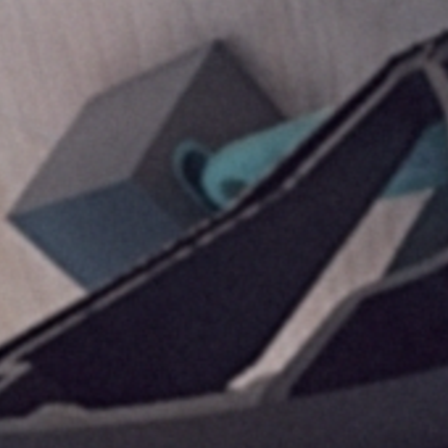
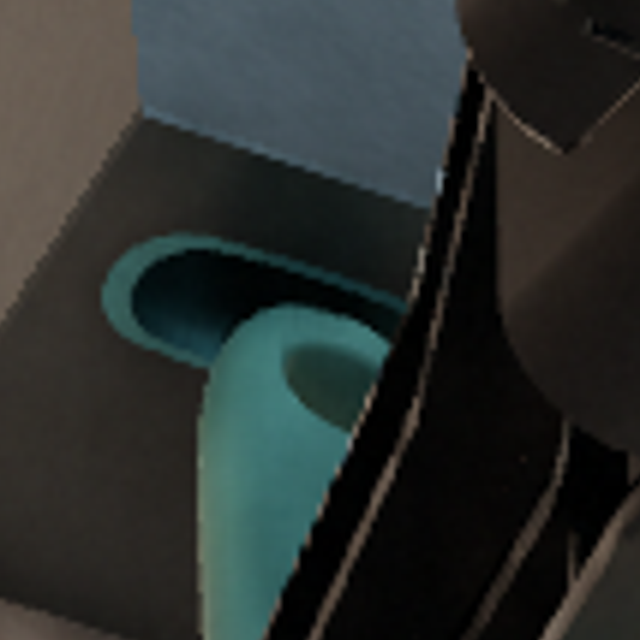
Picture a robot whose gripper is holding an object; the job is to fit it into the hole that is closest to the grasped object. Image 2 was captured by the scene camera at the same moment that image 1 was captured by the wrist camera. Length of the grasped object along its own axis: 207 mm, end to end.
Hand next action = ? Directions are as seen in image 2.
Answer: Shift the object 2 mm to the left and 1 mm further from the camera. Then guide it straight in.
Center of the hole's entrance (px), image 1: (216,189)
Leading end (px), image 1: (215,190)
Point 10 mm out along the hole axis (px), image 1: (256,177)
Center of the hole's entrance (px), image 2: (276,324)
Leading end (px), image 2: (313,330)
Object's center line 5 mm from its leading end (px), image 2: (319,387)
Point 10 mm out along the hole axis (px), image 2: (288,442)
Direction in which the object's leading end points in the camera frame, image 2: [0.02, -0.69, 0.73]
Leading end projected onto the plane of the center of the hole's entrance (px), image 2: (310,307)
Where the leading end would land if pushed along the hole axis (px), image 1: (207,192)

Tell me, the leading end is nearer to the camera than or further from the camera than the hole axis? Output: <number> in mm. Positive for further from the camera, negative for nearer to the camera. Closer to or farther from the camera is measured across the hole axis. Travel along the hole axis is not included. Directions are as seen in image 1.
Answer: -2
